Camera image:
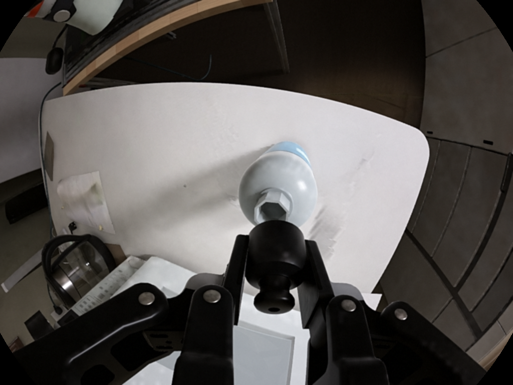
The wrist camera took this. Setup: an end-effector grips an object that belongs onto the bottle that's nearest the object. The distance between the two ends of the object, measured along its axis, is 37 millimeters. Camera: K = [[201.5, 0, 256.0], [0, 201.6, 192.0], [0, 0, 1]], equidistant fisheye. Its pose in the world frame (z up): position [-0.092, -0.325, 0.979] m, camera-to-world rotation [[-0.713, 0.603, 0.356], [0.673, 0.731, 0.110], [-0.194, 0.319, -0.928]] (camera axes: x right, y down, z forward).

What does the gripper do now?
Swing the object's rear end 9 degrees left and 13 degrees to the near side, pivoting on its leading end. Move the object 5.7 mm left and 1.5 mm to the far side. Then slide it straight on.
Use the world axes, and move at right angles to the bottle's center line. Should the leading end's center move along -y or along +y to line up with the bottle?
-y
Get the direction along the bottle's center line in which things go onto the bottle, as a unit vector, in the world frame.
[0.00, 0.00, -1.00]
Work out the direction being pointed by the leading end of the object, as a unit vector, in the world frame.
[-0.09, -0.25, -0.96]
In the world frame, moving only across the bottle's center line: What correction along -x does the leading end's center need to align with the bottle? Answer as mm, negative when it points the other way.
-4.6
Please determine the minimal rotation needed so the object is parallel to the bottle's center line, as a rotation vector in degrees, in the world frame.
[15, -5, 0]
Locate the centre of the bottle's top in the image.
(271, 216)
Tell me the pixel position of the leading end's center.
(275, 239)
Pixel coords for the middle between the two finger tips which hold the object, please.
(274, 252)
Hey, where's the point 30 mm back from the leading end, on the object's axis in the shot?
(274, 294)
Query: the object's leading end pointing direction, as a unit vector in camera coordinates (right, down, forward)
[0.08, -0.55, 0.83]
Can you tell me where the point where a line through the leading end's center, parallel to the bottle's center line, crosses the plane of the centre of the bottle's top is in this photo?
(280, 216)
